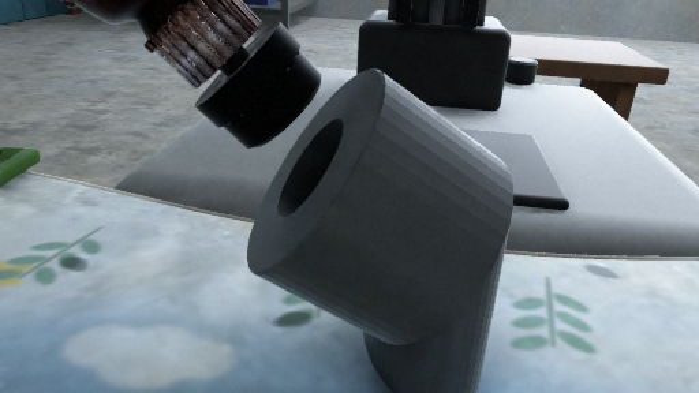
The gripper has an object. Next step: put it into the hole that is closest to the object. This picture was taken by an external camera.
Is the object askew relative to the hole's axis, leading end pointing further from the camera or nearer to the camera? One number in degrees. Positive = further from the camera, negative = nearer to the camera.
2

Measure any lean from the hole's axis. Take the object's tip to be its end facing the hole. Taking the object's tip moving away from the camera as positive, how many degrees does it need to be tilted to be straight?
-2°

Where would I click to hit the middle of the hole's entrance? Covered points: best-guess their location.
(309, 167)

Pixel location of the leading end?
(286, 113)

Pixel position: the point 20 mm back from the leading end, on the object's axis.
(227, 54)

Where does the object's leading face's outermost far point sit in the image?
(276, 108)

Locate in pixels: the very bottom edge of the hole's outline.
(278, 215)

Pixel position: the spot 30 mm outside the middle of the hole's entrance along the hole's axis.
(206, 103)

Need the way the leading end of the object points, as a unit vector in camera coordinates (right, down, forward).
[0.66, 0.65, 0.39]

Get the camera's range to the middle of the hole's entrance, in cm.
14.4 cm

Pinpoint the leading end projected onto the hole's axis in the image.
(268, 142)

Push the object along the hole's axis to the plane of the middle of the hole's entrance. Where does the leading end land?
(326, 139)

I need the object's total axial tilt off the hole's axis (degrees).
12
